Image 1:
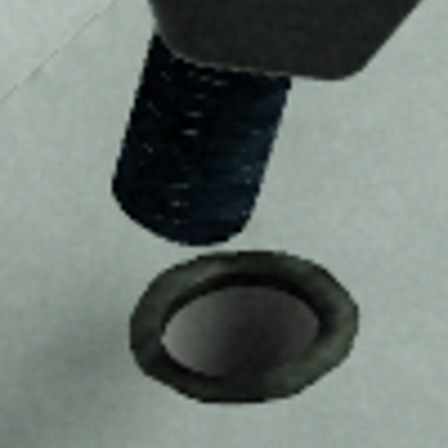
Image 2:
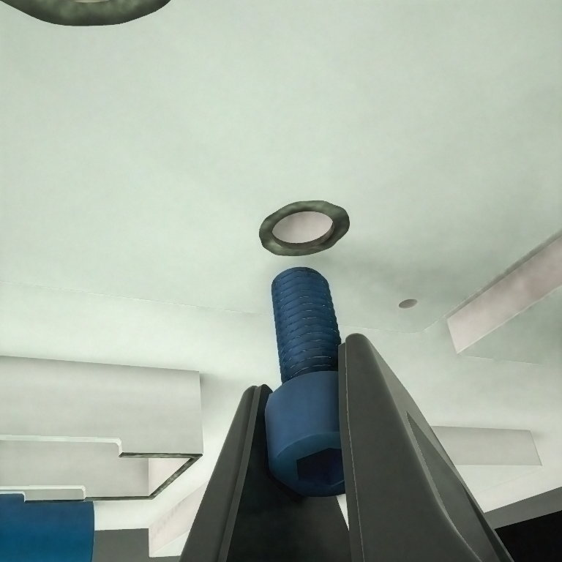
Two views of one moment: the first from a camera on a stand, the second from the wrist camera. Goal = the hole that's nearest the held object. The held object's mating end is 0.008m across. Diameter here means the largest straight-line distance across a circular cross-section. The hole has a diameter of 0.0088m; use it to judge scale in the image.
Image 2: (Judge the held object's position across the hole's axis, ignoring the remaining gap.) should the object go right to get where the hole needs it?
yes
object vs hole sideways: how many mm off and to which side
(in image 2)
1.8 mm, left
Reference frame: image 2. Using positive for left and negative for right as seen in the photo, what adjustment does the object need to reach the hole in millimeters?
-1.8 mm
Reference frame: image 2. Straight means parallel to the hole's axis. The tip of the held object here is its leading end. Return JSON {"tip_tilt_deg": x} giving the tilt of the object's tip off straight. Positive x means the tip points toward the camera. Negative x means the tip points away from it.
{"tip_tilt_deg": -17.4}
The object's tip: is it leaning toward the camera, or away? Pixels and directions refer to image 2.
away
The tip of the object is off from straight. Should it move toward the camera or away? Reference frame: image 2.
toward
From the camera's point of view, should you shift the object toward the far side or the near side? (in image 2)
The near side
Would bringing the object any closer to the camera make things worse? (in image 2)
No
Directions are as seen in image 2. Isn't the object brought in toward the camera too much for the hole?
No
